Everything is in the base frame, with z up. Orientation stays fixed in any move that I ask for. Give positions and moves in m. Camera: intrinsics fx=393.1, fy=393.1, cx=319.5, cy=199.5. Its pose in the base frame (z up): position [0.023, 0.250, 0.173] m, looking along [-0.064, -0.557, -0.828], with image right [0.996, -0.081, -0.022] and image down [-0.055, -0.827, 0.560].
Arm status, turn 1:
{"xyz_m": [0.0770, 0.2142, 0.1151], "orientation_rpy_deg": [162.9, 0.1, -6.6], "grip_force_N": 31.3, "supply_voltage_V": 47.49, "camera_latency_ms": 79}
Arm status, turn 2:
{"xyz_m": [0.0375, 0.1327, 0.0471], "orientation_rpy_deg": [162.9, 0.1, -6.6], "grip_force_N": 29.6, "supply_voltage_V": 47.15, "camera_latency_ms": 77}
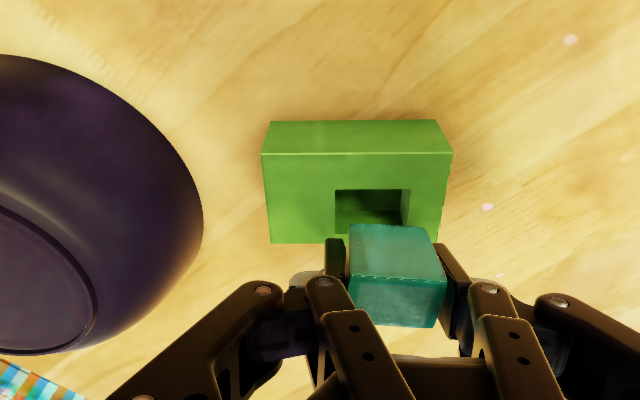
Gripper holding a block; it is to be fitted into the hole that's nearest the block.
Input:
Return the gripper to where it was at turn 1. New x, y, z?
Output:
[0.0770, 0.2142, 0.1151]

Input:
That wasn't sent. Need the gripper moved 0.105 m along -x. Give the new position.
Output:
[-0.0675, 0.1327, 0.0471]

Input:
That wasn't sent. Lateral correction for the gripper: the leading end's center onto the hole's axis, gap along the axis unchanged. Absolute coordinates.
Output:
[0.0345, 0.1344, 0.0471]
